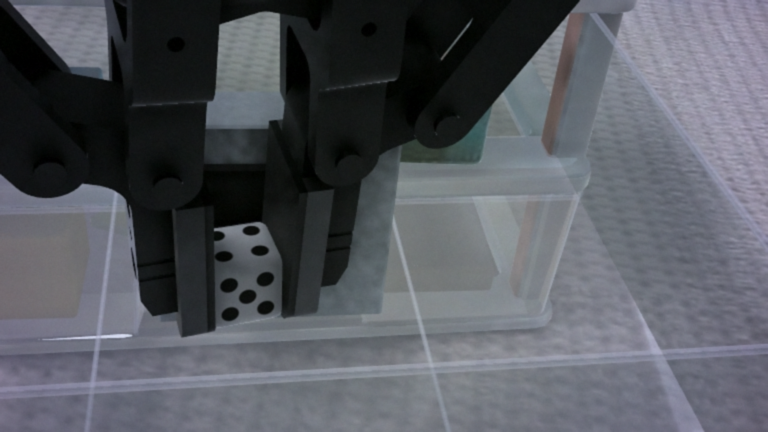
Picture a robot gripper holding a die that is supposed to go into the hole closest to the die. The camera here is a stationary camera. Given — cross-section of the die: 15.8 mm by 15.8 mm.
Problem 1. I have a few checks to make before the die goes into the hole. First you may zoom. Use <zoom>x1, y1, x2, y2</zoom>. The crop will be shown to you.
<zoom>100, 110, 330, 340</zoom>
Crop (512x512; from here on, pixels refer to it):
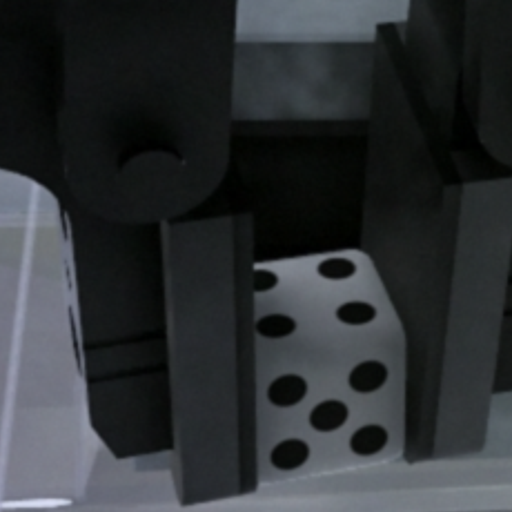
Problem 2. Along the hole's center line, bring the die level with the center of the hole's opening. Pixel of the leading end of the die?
(289, 268)
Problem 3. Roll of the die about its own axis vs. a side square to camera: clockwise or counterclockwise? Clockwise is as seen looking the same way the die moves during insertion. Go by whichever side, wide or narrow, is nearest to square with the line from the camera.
clockwise
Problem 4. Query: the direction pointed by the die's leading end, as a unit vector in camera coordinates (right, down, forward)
[-0.35, -0.54, 0.77]
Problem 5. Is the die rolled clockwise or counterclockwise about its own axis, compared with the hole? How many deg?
1° counterclockwise
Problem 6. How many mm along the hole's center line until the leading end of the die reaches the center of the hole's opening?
7.6 mm
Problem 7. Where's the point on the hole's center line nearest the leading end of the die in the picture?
(285, 270)
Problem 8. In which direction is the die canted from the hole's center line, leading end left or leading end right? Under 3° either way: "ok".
left
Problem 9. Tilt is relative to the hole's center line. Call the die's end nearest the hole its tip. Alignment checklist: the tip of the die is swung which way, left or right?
left
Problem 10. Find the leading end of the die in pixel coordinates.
(290, 317)
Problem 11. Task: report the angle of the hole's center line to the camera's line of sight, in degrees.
37
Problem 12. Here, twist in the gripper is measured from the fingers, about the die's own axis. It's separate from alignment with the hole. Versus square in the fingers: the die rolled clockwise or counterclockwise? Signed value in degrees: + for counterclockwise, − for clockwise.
0
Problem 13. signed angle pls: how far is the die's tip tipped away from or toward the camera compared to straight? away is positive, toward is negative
+4°
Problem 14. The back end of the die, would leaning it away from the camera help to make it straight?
Yes
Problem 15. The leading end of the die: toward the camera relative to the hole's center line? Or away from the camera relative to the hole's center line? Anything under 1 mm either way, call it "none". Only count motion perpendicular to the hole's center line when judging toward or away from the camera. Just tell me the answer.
away
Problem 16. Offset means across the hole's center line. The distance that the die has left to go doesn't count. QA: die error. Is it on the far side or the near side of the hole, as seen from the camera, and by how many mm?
Far side, 5.9 mm
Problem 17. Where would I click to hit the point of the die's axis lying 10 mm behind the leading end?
(314, 378)
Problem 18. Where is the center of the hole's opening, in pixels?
(284, 221)
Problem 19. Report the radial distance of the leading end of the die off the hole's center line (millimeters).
5.9
